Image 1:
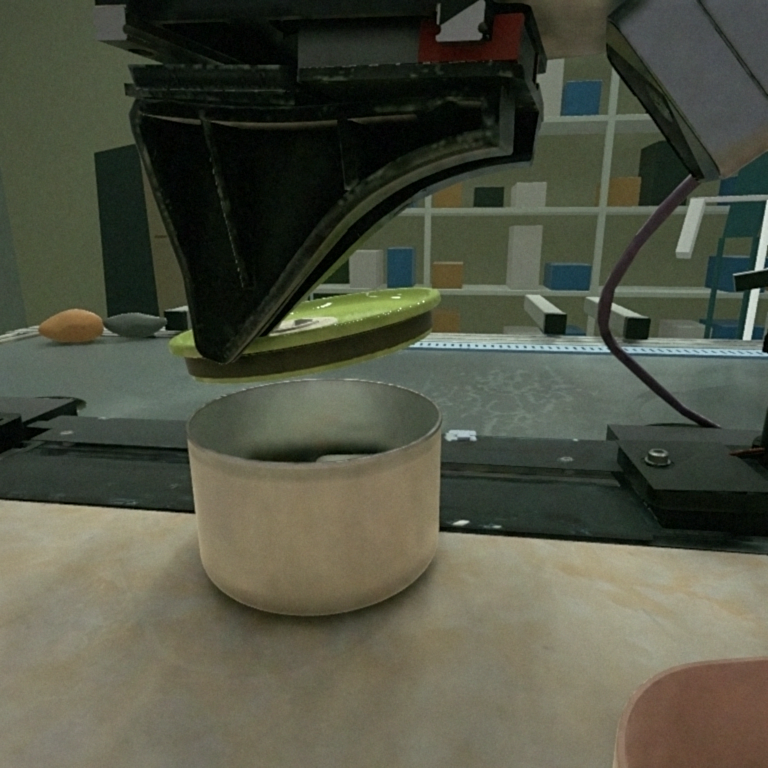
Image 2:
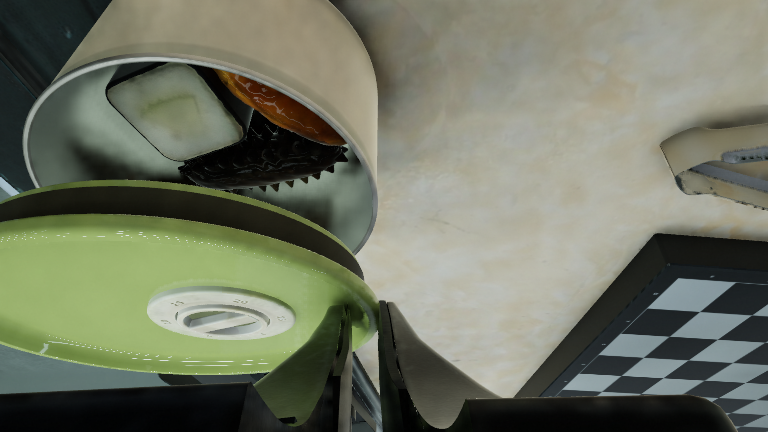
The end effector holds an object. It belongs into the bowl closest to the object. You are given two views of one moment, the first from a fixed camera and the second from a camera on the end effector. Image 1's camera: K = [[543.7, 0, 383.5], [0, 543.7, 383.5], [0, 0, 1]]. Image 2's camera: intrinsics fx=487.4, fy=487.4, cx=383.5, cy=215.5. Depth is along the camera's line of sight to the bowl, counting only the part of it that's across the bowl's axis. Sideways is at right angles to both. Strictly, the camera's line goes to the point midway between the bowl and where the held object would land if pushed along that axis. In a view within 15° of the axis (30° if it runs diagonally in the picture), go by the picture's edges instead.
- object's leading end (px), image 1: x=313, y=348
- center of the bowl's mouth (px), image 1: x=317, y=414
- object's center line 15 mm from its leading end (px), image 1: x=307, y=315
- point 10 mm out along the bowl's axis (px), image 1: x=316, y=393
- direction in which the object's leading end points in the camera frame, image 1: [0.17, 0.95, 0.25]
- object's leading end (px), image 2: x=189, y=278
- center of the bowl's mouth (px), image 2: x=213, y=202
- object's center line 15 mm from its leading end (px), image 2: x=180, y=325
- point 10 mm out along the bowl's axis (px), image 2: x=206, y=224
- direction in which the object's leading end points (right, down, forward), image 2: [-0.04, -0.86, 0.51]
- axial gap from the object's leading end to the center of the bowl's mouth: 30.8 mm
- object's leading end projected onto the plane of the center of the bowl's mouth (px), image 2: x=213, y=203
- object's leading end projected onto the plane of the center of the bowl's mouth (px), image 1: x=316, y=413
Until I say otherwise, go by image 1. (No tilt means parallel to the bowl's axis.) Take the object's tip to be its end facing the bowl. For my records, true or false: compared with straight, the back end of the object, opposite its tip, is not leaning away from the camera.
False
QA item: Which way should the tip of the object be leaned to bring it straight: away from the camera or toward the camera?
The tip should be leaned 2° away from the camera.
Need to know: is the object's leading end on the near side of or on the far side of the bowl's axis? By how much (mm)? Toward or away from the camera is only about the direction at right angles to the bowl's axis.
far side, 0.5 mm
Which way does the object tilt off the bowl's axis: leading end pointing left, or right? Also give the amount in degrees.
right, 10 degrees
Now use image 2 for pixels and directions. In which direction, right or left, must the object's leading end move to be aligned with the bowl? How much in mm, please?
0.0 mm
